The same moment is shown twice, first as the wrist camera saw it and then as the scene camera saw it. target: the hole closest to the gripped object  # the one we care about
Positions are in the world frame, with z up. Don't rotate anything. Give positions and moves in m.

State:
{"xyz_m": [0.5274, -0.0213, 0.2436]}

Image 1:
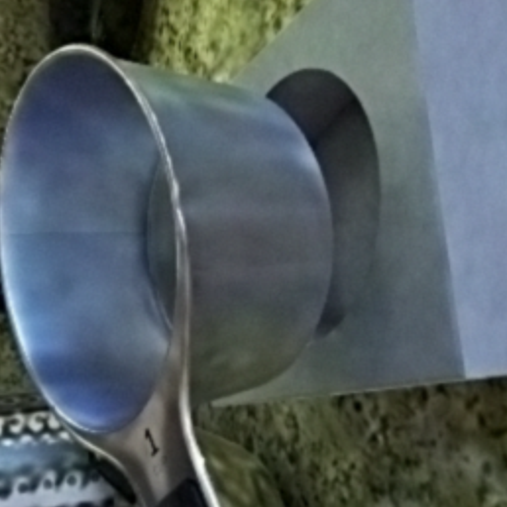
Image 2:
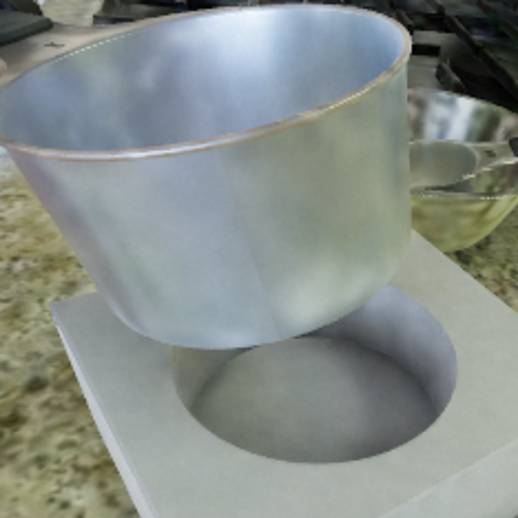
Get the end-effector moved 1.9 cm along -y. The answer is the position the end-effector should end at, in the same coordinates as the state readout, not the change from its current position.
[0.5274, -0.0403, 0.2436]

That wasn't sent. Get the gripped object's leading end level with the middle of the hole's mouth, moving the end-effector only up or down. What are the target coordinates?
[0.5274, -0.0213, 0.2149]
